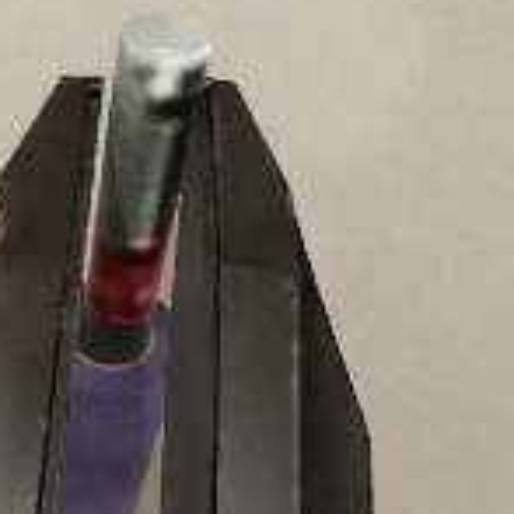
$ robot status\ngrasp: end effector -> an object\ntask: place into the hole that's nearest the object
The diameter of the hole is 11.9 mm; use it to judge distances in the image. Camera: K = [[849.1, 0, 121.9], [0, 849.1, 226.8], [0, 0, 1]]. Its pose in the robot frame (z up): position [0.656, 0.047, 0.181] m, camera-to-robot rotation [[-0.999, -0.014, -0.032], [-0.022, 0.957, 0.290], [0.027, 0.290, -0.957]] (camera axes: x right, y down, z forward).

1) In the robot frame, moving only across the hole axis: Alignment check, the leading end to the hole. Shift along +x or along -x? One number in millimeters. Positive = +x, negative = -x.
0.7
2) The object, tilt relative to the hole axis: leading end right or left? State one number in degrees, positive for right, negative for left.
1
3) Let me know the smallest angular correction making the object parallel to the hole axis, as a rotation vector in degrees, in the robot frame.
[2, -1, -1]
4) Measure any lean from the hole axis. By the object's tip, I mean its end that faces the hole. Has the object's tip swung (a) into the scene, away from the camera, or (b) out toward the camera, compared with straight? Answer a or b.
a
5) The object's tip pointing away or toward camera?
away
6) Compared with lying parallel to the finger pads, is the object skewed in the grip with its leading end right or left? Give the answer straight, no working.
left
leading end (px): (119, 303)
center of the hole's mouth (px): (110, 332)
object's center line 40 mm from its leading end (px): (161, 68)
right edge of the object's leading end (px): (153, 309)
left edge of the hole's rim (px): (70, 324)
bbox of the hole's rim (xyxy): [69, 302, 150, 365]
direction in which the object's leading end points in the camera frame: [-0.12, 0.71, 0.69]
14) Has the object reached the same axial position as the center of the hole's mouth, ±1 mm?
no
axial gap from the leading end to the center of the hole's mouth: 4.7 mm
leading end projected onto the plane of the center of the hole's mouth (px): (114, 324)
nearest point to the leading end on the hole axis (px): (114, 311)
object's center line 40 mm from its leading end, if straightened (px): (169, 62)
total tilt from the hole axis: 2°
